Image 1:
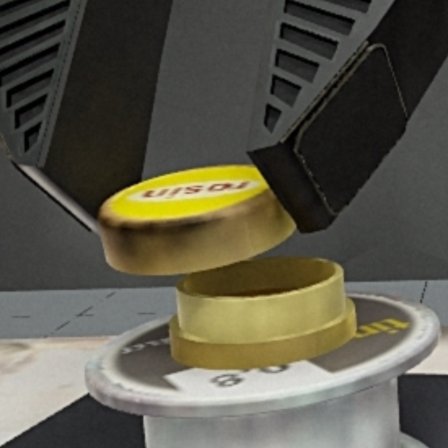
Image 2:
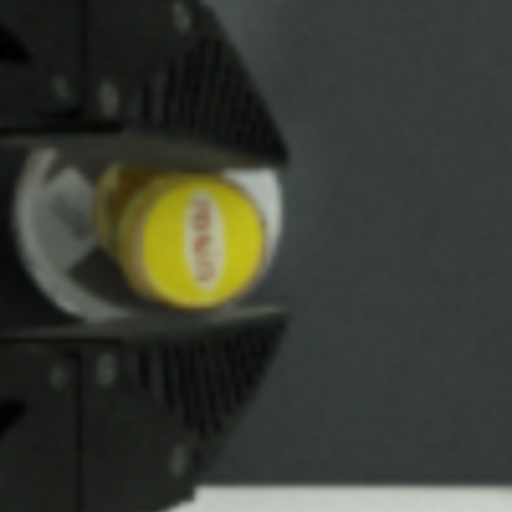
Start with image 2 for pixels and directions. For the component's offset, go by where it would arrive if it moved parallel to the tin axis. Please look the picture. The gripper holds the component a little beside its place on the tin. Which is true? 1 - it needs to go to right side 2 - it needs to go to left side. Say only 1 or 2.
2
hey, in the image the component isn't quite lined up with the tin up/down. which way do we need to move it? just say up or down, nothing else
up
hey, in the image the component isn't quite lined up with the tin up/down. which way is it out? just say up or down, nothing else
down
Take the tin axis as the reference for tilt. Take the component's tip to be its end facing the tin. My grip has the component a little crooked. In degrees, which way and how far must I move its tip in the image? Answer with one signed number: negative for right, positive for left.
-9°
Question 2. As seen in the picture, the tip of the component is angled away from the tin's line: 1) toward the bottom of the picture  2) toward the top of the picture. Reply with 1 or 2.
2
